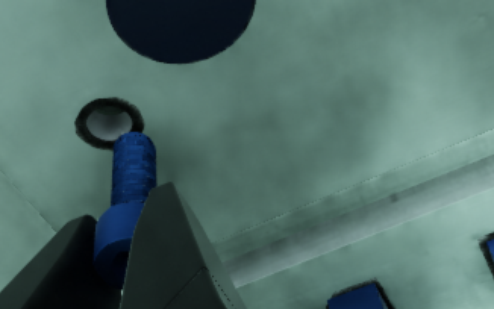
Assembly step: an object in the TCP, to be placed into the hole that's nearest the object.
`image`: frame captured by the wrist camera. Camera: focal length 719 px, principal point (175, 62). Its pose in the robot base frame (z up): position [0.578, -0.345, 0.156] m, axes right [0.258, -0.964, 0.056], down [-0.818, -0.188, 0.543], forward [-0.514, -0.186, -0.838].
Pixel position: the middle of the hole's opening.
(109, 125)
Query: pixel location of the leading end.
(134, 148)
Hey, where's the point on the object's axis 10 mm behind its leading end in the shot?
(134, 185)
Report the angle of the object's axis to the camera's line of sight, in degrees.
40.2°
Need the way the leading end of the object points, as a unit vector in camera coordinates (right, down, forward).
[-0.04, -0.55, 0.83]
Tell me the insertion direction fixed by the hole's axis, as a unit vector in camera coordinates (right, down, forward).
[-0.06, -0.54, 0.84]
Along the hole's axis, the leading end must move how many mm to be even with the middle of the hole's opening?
5 mm
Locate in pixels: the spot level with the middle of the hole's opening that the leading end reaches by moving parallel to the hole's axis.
(134, 132)
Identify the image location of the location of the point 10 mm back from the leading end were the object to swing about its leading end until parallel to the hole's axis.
(135, 185)
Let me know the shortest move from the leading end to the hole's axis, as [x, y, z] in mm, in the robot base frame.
[0.8, 5.1, 0.0]
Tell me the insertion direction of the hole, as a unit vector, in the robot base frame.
[0.00, 0.00, -1.00]
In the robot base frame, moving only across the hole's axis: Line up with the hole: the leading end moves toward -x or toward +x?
+x
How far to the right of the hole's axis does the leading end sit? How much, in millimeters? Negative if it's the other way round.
+5
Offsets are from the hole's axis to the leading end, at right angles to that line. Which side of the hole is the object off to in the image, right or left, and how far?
Right, 5 mm
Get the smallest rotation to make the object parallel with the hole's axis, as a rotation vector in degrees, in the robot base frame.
[1, 1, 0]
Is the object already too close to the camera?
No
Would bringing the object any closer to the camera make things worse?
No
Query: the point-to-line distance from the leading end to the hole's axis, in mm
5 mm
